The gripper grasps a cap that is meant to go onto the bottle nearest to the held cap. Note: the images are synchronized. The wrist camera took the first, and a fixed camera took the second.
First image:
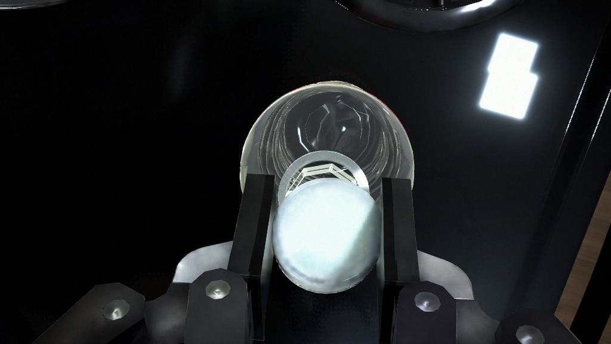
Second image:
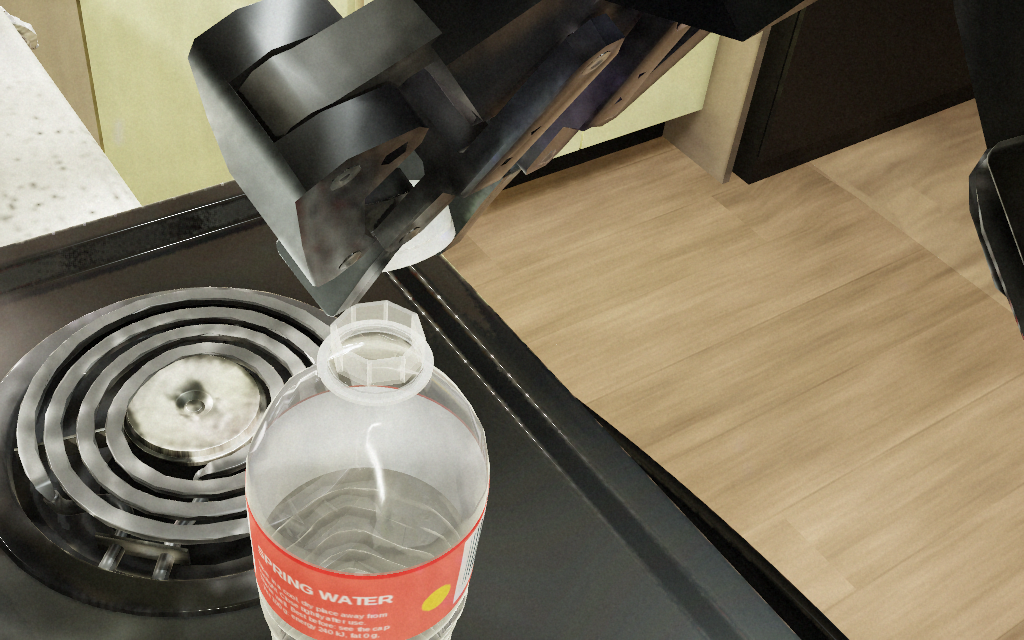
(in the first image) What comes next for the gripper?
Tilt the cap's back end 26° down in the image, pivoting on its leading end. Move the cap 2.2 mm left and 2.9 mm up in the image. Then guide it straight on.
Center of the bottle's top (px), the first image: (323, 204)
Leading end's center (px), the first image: (327, 238)
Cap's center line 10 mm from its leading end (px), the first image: (326, 231)
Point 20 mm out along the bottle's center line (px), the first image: (319, 221)
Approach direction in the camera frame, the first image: [0.07, -0.17, 0.98]
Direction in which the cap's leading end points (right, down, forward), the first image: [0.03, 0.28, 0.96]
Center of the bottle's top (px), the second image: (378, 331)
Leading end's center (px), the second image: (396, 248)
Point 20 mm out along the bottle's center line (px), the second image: (380, 268)
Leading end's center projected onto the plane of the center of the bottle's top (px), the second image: (393, 332)
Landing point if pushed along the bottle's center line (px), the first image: (330, 214)
